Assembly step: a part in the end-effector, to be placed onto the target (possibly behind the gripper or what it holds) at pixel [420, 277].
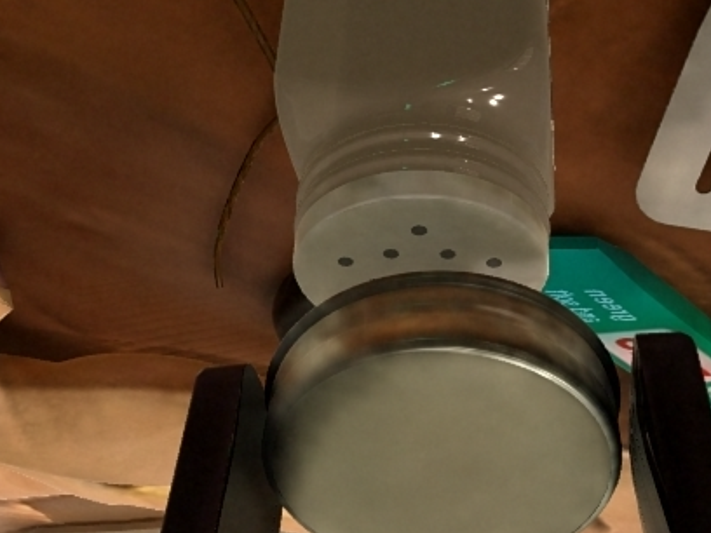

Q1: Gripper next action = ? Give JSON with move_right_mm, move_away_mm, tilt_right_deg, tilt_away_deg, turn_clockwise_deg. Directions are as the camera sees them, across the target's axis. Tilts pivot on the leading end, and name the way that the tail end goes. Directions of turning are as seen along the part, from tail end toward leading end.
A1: {"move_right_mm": -3.2, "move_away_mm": 13.5, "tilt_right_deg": 0, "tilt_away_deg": 17, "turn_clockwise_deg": 0}
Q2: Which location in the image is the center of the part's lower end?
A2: (440, 404)
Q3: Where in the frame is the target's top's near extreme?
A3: (420, 198)
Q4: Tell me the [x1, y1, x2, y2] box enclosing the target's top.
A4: [292, 198, 549, 341]
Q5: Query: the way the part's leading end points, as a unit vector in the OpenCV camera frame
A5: [0.06, -0.68, 0.73]
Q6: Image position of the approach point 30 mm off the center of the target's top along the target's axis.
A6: (415, 460)
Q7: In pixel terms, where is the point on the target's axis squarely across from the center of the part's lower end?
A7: (415, 447)
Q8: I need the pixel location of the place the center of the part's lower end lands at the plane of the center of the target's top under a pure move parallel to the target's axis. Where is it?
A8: (442, 225)
